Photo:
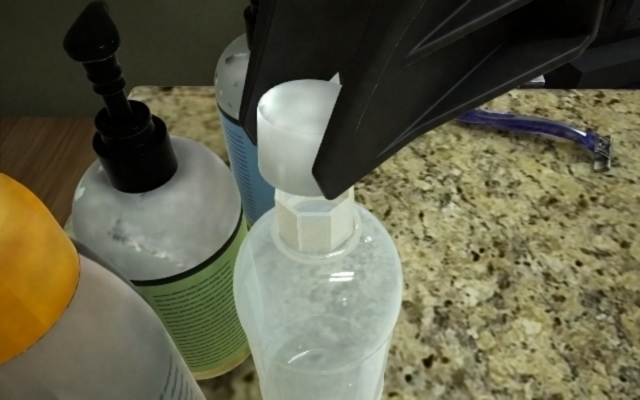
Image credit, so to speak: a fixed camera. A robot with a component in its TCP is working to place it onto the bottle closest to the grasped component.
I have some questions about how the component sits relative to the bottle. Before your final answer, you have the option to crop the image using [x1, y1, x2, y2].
[220, 90, 410, 280]
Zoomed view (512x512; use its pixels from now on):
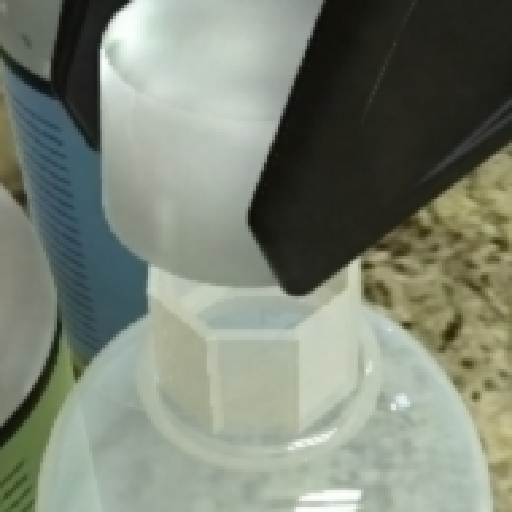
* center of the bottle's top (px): (255, 259)
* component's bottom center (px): (243, 200)
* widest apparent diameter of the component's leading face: 279 px
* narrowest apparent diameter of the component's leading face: 164 px
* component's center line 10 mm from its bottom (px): (246, 118)
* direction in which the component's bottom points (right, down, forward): [-0.05, 0.77, 0.64]
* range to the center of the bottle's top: 13.5 cm
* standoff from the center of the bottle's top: 4.4 mm
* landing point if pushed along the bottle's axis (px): (244, 230)

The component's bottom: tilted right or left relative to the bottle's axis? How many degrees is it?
left, 4°

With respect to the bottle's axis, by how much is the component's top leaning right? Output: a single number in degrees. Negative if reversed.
4

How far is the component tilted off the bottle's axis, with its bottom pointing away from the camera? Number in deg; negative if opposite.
-8

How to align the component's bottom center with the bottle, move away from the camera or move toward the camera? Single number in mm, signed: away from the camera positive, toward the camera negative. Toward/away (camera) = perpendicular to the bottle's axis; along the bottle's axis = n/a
-4.3

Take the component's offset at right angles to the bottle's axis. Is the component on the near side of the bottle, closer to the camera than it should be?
No
